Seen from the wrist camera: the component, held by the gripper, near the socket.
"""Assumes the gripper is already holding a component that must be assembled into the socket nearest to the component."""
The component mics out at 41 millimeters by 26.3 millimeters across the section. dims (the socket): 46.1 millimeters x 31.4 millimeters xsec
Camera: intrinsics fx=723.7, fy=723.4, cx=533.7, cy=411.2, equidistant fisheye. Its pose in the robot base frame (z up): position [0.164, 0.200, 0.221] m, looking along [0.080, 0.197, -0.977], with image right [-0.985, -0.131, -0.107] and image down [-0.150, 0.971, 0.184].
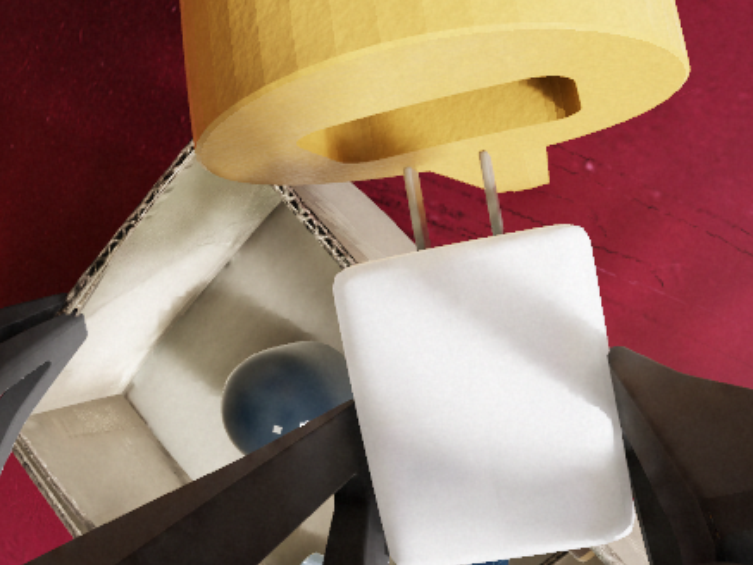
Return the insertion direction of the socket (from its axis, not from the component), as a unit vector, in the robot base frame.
[0.31, -0.95, 0.00]
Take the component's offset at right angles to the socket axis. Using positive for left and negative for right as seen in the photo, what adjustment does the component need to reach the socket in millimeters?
-1 mm
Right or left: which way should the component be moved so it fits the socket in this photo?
right
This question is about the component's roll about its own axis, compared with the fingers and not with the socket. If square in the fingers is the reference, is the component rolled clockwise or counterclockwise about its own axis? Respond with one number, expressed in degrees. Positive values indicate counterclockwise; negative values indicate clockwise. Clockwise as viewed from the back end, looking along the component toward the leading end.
-1
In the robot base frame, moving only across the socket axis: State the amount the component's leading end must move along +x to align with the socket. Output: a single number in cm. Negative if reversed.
0.0
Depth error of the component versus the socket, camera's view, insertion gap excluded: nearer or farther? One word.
nearer
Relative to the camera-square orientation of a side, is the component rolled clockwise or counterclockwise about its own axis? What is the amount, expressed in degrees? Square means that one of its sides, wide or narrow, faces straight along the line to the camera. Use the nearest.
8° counterclockwise
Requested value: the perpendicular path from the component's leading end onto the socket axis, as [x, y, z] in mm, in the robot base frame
[-0.2, -0.1, -2.5]
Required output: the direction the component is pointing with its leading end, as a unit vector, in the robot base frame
[0.31, -0.95, -0.01]
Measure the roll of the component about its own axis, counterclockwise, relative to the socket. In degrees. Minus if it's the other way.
-4
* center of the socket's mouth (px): x=444, y=123
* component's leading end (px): x=446, y=160
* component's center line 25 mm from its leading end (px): x=473, y=307
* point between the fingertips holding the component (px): x=492, y=405
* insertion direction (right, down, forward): [-0.18, -0.97, -0.16]
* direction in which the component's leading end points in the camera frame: [-0.17, -0.97, -0.16]
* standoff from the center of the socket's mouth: 0.7 cm
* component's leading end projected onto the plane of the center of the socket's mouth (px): x=439, y=120
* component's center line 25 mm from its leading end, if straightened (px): x=473, y=307
